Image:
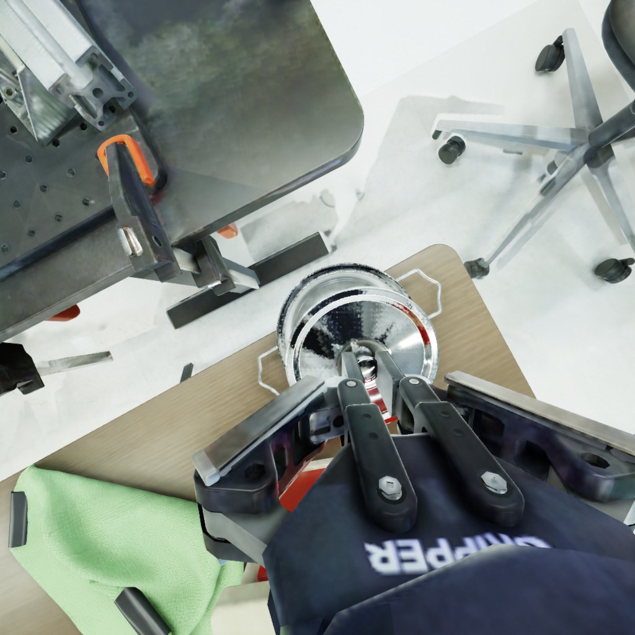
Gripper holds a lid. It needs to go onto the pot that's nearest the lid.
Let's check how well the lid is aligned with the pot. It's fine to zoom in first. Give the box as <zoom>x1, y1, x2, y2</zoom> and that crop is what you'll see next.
<zoom>170, 210, 480, 520</zoom>
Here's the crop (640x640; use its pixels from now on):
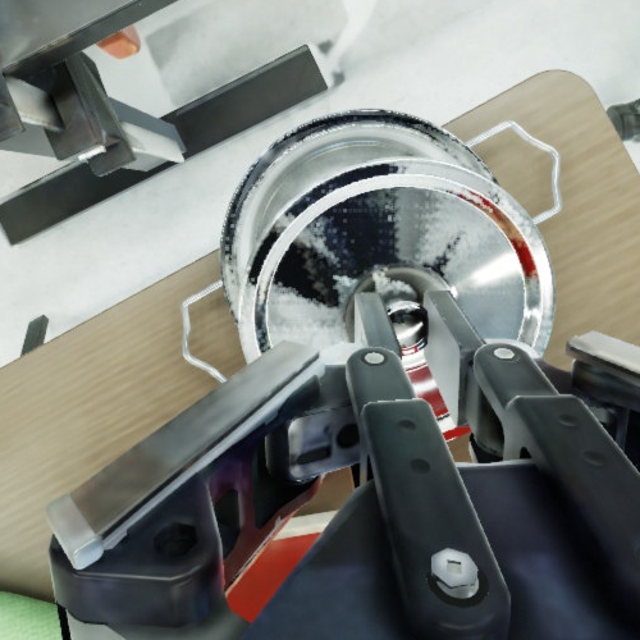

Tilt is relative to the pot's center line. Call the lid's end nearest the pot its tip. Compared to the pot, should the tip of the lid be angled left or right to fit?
Right.

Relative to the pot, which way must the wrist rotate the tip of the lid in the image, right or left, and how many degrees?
Right, 5 degrees

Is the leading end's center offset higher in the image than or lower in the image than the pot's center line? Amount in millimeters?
Lower, 15.4 mm

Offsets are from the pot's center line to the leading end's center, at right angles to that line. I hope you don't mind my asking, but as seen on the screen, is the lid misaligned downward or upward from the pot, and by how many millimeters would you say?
Downward, 15.4 mm

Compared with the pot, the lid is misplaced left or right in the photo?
Right

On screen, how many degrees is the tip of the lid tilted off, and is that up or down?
14°, up

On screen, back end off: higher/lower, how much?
Lower, 14°
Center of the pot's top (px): (366, 258)
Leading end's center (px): (396, 312)
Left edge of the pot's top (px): (217, 257)
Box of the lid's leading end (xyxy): [238, 156, 552, 447]
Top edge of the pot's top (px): (367, 107)
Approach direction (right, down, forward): [0.06, -0.03, 1.00]
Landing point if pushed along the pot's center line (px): (392, 304)
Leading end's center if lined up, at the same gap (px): (369, 262)
